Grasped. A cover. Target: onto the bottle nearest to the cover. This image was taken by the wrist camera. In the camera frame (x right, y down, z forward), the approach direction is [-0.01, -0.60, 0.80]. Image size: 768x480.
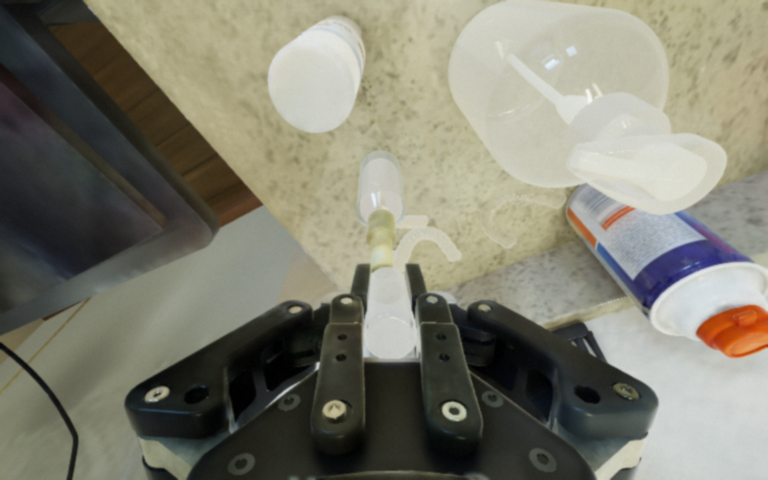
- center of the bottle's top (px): (382, 271)
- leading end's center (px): (386, 285)
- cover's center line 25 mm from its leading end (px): (388, 304)
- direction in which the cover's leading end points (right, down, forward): [-0.01, -0.21, 0.98]
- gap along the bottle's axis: 5.1 mm
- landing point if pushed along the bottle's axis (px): (386, 279)
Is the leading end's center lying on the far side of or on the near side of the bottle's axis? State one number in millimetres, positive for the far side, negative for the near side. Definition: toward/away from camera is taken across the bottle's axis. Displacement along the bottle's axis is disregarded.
5.4
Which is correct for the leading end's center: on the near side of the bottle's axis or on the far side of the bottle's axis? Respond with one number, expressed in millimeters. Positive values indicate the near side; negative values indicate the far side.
-5.4
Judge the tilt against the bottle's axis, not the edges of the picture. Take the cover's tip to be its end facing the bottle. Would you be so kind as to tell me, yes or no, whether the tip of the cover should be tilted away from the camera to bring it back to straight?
No
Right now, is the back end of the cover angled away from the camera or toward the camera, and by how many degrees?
Toward the camera, 24.7 degrees
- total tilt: 24.7°
